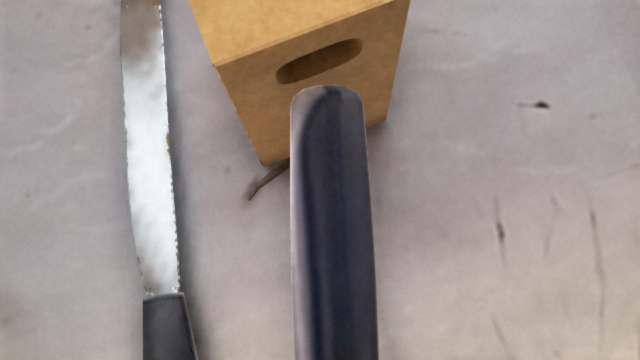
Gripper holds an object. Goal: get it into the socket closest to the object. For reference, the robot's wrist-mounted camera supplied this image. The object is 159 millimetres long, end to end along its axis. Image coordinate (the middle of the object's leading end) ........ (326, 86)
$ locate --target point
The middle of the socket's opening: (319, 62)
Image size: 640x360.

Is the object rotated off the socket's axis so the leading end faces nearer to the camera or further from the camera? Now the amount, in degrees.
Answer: 8° nearer
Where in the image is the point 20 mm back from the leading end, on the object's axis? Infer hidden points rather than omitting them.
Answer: (330, 203)
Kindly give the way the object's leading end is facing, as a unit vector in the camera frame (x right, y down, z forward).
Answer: [-0.04, -1.00, 0.05]
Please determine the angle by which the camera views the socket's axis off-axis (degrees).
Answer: 69
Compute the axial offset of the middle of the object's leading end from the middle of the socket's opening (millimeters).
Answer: 4.5
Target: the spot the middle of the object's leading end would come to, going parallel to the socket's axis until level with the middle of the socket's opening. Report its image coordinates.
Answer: (316, 62)
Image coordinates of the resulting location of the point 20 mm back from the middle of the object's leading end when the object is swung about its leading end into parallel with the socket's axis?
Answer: (370, 193)
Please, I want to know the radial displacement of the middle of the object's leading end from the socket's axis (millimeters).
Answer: 0.5
